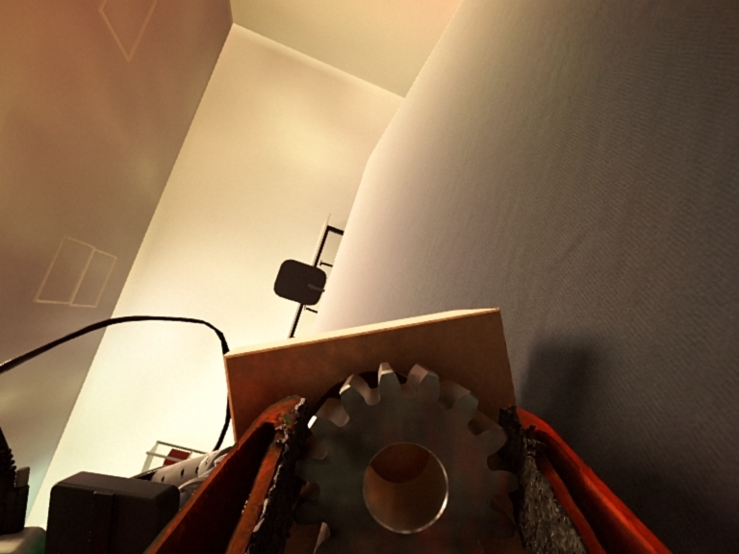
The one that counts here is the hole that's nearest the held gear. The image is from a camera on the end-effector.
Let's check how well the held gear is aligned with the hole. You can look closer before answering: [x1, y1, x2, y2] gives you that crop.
[170, 204, 520, 554]
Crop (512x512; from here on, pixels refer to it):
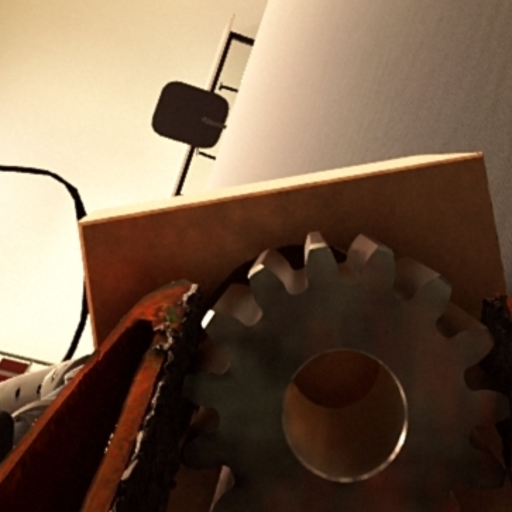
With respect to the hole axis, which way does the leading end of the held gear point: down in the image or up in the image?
Down
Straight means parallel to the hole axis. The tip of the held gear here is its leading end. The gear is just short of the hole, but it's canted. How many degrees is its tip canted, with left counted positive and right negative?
-14°
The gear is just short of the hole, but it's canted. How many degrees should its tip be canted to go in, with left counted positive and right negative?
+14°
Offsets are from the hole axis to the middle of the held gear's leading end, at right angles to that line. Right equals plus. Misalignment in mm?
3.1 mm
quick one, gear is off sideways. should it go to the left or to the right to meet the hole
to the left
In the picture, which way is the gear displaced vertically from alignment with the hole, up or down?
Up
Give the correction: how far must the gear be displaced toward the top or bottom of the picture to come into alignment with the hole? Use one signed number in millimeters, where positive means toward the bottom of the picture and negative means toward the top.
+3.4 mm
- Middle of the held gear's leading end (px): (334, 359)
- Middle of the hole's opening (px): (304, 366)
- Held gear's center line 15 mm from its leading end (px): (339, 388)
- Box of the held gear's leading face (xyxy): [209, 231, 460, 494]
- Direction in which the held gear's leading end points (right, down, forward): [0.02, 0.14, 0.99]
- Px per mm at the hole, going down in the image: 5.8
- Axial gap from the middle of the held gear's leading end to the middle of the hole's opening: 7.9 mm
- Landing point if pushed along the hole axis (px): (321, 346)
